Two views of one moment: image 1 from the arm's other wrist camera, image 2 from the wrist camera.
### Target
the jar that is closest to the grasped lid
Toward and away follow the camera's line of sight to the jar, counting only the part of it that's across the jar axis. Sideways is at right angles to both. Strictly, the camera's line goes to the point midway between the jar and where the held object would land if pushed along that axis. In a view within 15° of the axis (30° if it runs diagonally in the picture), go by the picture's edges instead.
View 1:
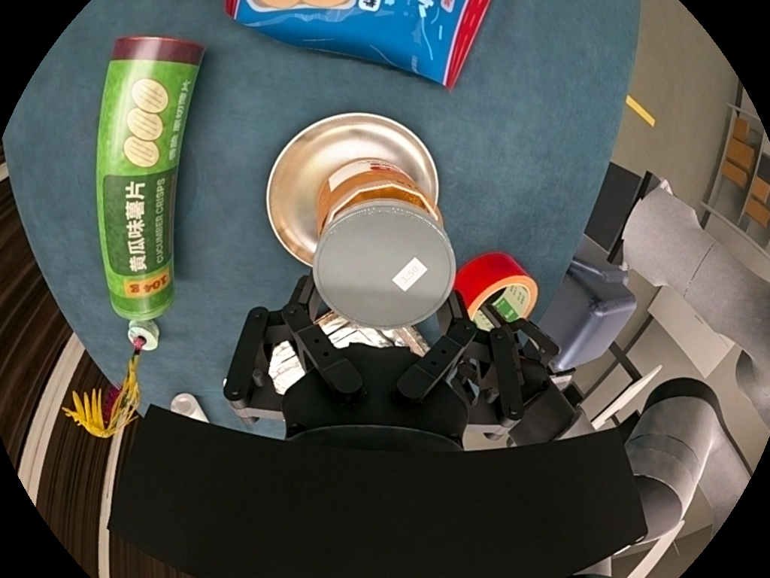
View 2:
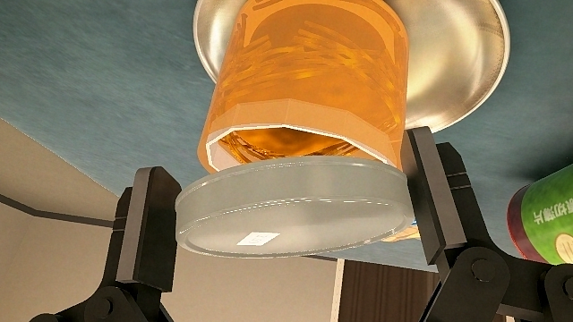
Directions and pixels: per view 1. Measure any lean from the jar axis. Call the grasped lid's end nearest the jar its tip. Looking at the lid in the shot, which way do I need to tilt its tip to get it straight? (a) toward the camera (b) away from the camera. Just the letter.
a
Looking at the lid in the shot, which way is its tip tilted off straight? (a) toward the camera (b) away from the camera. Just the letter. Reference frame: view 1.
b
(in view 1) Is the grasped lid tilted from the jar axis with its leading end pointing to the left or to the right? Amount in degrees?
11.6° right
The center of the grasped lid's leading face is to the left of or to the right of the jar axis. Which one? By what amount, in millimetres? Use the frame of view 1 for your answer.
5 mm left
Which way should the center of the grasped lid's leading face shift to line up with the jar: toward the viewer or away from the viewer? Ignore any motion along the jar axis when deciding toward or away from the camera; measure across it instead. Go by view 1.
Toward
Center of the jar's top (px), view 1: [383, 241]
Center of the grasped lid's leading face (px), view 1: [384, 265]
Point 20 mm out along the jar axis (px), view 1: [391, 258]
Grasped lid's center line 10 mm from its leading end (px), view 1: [384, 273]
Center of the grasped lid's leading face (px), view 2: [292, 202]
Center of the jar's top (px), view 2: [297, 174]
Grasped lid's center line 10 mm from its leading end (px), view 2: [295, 228]
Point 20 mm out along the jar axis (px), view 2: [289, 220]
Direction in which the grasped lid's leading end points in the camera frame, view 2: [-0.08, -0.91, 0.40]
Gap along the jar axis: 15 mm
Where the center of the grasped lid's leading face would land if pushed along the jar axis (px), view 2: [299, 166]
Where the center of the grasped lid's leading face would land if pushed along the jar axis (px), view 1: [378, 252]
